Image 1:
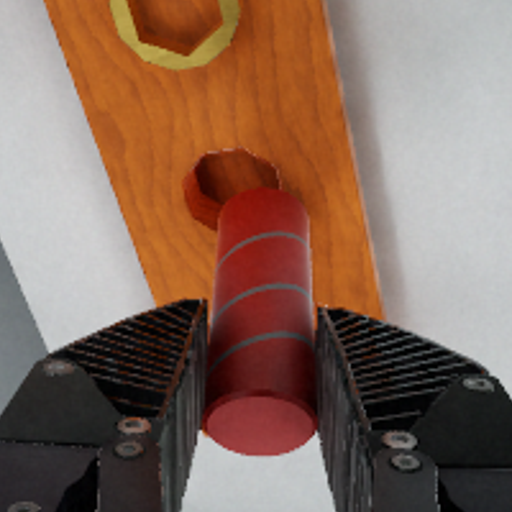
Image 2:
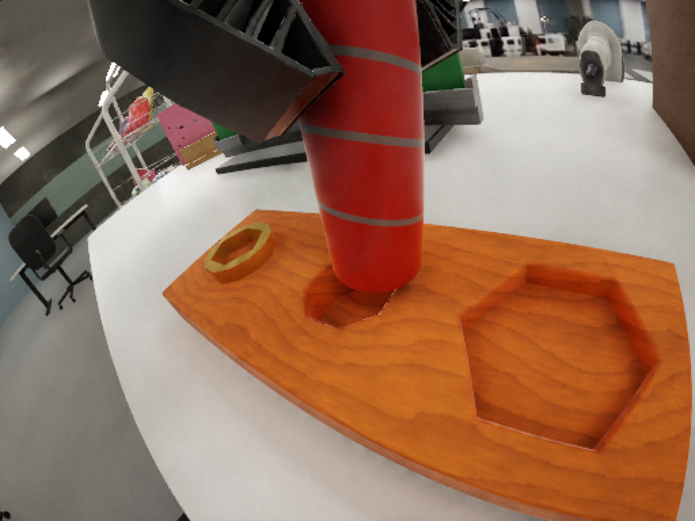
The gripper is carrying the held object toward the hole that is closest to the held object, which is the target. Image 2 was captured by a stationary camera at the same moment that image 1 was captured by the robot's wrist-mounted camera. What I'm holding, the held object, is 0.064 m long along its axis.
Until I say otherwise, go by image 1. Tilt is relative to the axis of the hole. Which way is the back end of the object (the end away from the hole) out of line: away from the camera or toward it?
Away from the camera

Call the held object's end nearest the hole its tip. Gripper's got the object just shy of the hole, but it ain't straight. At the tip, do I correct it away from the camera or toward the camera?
Away

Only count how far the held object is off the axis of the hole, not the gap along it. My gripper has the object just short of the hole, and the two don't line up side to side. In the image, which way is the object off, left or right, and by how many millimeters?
Right, 9 mm

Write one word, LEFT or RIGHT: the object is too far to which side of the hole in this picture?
RIGHT

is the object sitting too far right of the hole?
yes

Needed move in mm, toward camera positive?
3 mm

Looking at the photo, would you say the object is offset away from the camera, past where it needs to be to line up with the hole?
Yes

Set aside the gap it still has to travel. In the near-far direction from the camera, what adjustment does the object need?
Move it nearer the camera.

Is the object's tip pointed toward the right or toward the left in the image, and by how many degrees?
Toward the left, 5°

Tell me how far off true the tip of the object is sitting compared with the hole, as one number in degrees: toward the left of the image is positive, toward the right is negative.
5°
